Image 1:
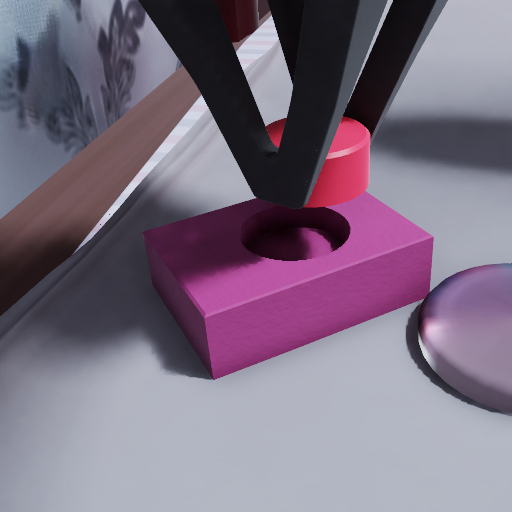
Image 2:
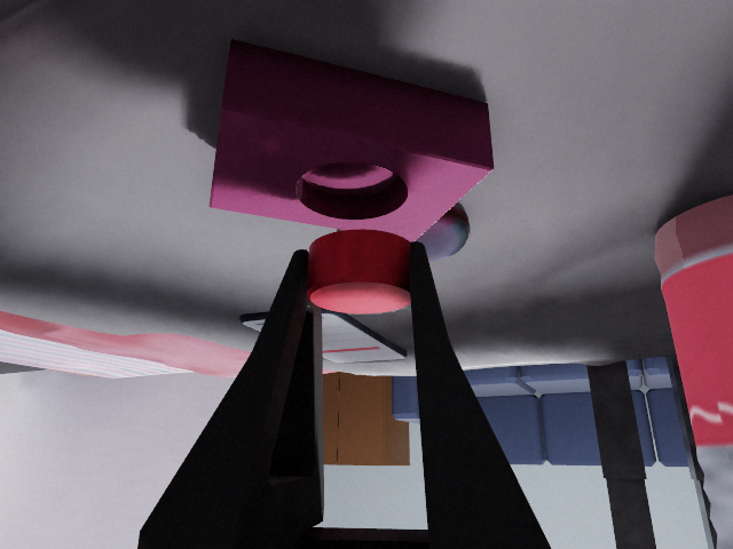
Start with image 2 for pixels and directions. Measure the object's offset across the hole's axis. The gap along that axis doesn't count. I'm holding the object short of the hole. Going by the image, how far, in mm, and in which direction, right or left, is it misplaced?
3 mm, right
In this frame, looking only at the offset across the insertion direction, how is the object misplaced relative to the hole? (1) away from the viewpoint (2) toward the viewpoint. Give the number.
1
